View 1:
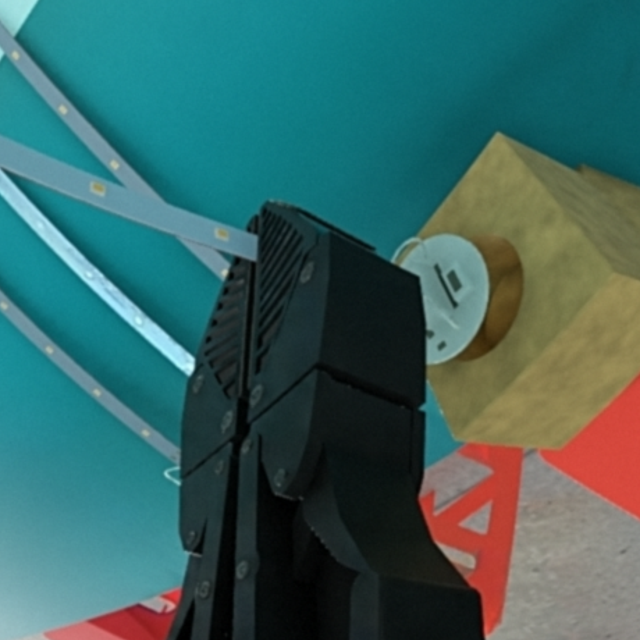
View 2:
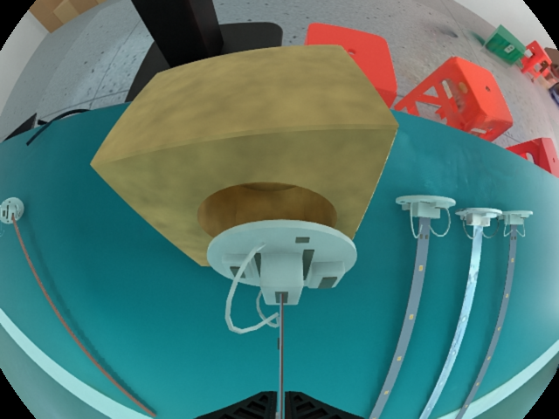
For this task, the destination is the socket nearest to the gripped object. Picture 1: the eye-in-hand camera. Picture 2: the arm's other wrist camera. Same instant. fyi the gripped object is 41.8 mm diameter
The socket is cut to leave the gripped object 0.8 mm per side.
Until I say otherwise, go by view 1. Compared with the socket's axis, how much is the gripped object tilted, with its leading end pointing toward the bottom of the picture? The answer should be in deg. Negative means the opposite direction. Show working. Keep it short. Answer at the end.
Leading end at [438, 299]
50 mm back along its center line: [309, 264]
If it were straight, that would be at [304, 255]
The difference has a component of 7.3 px toward the bottom of the picture
At about 3.57 px/mm, that's 7.3 / 3.57 = 2.0 mm
Its tail end leans asin(2.0 / 50) = 2° that way, so its leading end points toward the top of the picture
So: -2
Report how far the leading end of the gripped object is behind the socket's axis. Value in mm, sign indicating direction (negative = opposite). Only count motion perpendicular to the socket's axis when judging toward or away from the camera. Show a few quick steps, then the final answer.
View 1: leading end at [438, 299], socket at [472, 296]
View 2: leading end at [281, 259], socket at [266, 225]
Let g be the gap along the axis, d the offset away from view 1's camera, and s the offset downward in view 1
s ≈ 3.9 mm
In view 1 it looks 9.8 mm out along the axis: 0.74 g + 0.67 d - 0.01 s = 9.8
In view 2 it looks 4.4 mm across the axis (right is positive): 0.66 d + 0.75 s = 4.4
Solving: g = 11.3 mm, d = 2.2 mm
So: 2.2
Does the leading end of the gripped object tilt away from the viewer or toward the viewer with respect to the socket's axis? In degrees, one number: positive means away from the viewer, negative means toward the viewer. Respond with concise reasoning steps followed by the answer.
If it were straight, the gripped object would be seen about 50° from end-on
It's seen about 45° from end-on
Its tail end leans 50 - 45 = 5° toward the viewer, so its leading end points away from the viewer
So: 5
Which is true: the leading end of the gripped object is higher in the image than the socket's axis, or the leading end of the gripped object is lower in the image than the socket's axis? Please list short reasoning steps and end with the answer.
Leading end at [438, 299], socket at [472, 296]
Gap along the axis ≈ 11.4 mm
Pushed straight in, it lands at [464, 306]
Its miss has a component of 12.1 px toward the bottom of the picture
Scale that way ≈ 3.06 px/mm
Offset = 12.1 / 3.06 = 4.0 mm
So: Lower
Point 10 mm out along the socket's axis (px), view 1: [449, 289]
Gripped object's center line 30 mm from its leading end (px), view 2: [281, 367]
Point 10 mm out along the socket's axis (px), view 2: [266, 256]
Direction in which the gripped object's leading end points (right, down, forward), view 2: [0.01, -0.80, 0.60]
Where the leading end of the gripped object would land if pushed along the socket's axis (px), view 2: [281, 224]
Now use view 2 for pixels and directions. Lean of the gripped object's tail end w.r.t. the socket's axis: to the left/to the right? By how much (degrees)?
Left, 1 deg
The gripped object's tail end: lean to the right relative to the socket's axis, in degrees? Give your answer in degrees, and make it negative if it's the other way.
-1
